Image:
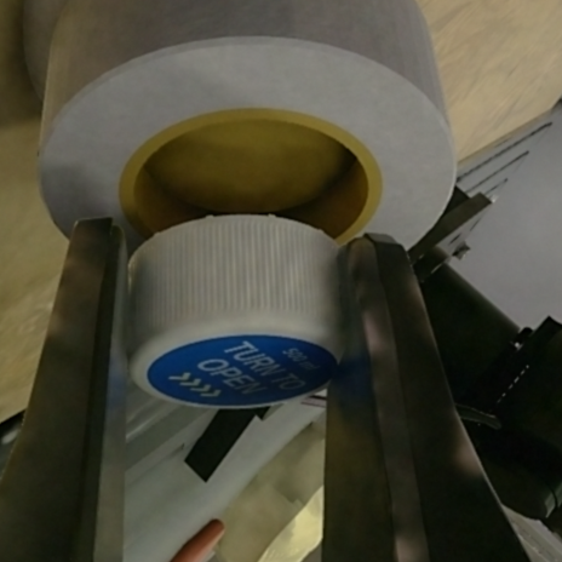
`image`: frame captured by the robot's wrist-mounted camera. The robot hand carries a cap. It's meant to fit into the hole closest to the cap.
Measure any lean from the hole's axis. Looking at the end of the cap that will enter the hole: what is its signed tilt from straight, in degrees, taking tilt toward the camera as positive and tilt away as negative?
3°
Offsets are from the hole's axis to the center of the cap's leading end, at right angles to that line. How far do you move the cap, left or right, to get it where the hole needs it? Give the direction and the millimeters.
2.4 mm right
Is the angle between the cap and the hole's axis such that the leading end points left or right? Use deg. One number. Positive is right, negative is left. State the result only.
0
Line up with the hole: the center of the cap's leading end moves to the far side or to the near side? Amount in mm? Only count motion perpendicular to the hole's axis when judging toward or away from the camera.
8.5 mm to the near side
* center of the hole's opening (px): [252, 199]
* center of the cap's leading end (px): [238, 271]
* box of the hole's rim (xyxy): [133, 119, 368, 262]
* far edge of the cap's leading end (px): [241, 318]
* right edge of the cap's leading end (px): [345, 266]
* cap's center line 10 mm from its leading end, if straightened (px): [241, 335]
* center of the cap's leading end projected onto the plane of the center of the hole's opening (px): [237, 236]
